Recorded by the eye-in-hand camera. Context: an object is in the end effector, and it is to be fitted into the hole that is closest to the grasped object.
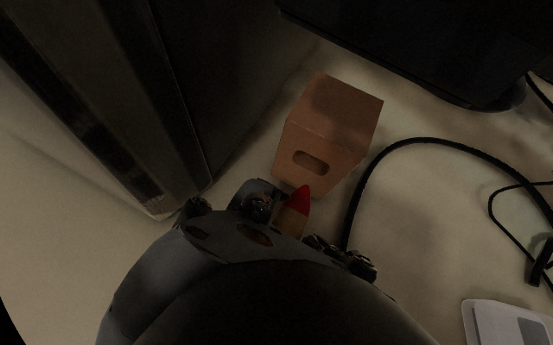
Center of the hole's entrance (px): [310, 163]
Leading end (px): [306, 185]
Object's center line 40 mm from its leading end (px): [286, 230]
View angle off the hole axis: 55°
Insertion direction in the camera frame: [0.44, -0.77, 0.47]
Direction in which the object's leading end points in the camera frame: [0.44, -0.81, 0.37]

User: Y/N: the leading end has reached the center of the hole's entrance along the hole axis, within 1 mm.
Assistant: No
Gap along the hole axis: 10.2 mm
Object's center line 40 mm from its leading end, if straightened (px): [286, 229]
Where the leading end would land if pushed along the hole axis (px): [311, 175]

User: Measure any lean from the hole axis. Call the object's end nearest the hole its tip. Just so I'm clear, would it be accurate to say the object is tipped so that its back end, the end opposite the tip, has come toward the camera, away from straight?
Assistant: No

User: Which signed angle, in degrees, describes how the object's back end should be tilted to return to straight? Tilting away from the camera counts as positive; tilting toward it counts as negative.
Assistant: -6°

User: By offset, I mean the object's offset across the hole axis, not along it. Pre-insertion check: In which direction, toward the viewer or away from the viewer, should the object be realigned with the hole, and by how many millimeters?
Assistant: Toward the viewer, 15.7 mm

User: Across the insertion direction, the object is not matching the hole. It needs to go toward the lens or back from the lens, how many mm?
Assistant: Toward the lens, 15.7 mm.

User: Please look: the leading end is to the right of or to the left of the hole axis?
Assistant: Right

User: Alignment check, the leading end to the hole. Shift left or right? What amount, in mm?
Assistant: Left, 4.9 mm
